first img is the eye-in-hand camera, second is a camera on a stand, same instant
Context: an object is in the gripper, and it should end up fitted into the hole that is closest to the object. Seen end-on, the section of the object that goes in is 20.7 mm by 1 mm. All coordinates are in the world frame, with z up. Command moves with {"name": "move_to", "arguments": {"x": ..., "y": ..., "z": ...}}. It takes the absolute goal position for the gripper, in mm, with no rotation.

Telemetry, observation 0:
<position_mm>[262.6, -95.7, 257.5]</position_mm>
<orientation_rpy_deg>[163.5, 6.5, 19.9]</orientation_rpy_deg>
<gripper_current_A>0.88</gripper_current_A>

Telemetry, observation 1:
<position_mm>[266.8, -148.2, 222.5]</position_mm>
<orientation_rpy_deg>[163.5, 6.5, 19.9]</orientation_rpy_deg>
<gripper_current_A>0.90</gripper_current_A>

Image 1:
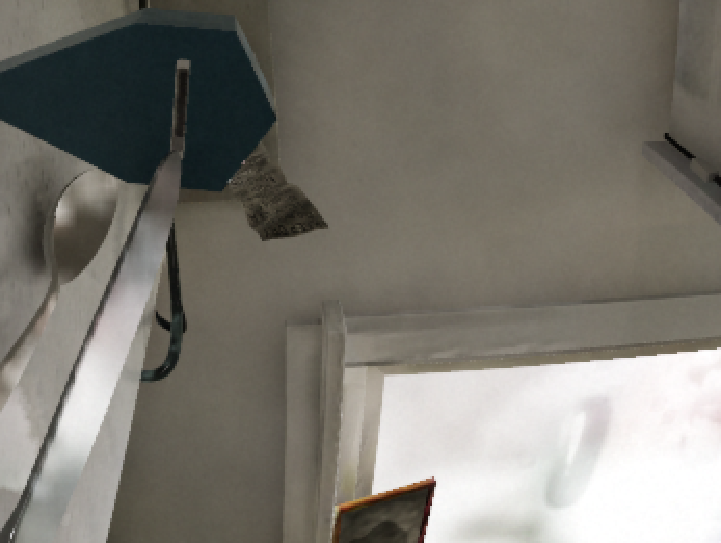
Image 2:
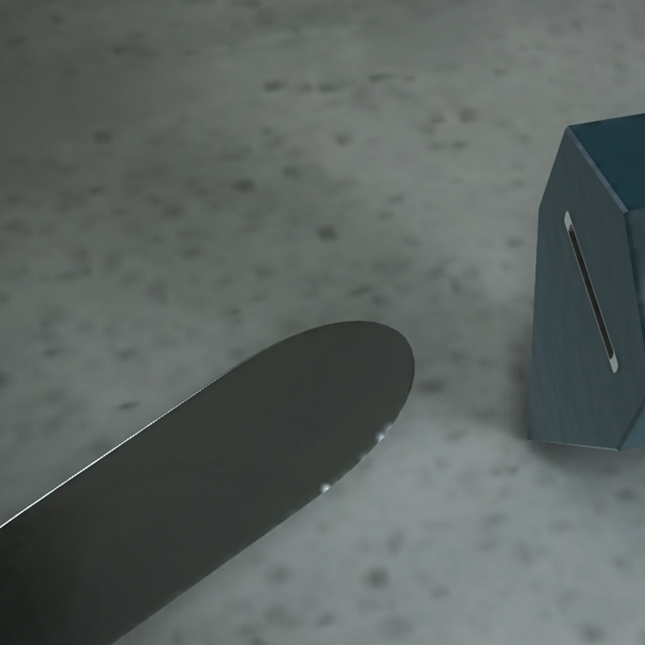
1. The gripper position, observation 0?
[262.6, -95.7, 257.5]

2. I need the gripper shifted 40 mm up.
{"name": "move_to", "arguments": {"x": 266.8, "y": -148.2, "z": 262.5}}
